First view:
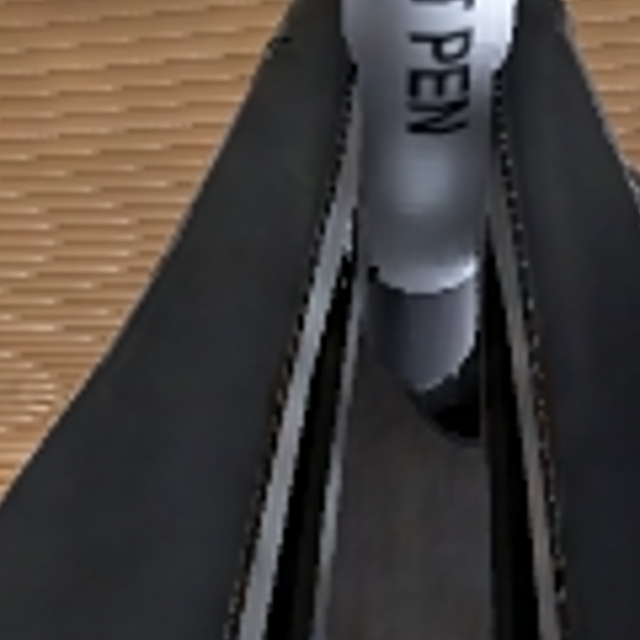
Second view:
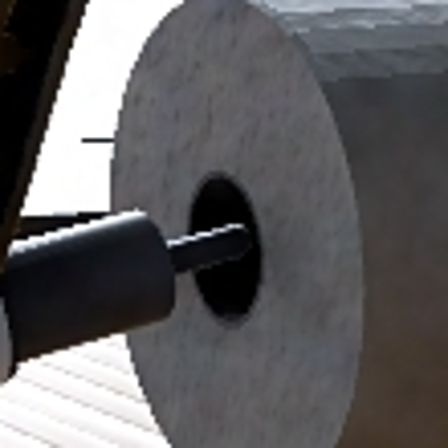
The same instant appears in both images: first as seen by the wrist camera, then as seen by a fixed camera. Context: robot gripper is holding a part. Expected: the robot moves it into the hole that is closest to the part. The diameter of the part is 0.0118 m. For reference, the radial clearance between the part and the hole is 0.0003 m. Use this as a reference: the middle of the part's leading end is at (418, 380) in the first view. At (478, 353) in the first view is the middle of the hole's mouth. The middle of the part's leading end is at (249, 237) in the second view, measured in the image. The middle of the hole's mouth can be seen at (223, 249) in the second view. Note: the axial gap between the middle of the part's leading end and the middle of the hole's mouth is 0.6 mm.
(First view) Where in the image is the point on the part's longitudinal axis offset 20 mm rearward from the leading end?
(423, 245)
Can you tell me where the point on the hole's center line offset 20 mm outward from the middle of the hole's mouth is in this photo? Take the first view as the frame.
(487, 259)
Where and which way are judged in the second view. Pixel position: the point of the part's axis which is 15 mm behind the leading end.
(88, 283)
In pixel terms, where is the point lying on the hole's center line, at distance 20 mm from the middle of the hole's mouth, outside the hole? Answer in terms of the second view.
(8, 274)
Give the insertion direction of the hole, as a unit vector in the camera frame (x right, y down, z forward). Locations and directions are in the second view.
[0.84, -0.03, 0.54]
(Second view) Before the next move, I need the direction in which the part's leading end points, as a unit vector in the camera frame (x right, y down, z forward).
[0.84, -0.19, 0.50]
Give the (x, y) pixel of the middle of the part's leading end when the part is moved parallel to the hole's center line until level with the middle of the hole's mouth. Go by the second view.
(255, 236)
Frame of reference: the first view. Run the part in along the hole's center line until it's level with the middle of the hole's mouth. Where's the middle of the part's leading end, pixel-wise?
(418, 382)
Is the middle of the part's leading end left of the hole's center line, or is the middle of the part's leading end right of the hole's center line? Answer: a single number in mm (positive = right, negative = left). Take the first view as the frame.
-5.0
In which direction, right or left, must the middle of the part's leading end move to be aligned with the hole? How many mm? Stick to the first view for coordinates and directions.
5.0 mm right
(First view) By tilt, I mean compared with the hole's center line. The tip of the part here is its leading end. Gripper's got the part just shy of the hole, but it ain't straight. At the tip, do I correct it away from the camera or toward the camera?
Away
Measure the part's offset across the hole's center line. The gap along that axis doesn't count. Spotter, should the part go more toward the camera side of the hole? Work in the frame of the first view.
No
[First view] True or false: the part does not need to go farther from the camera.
False
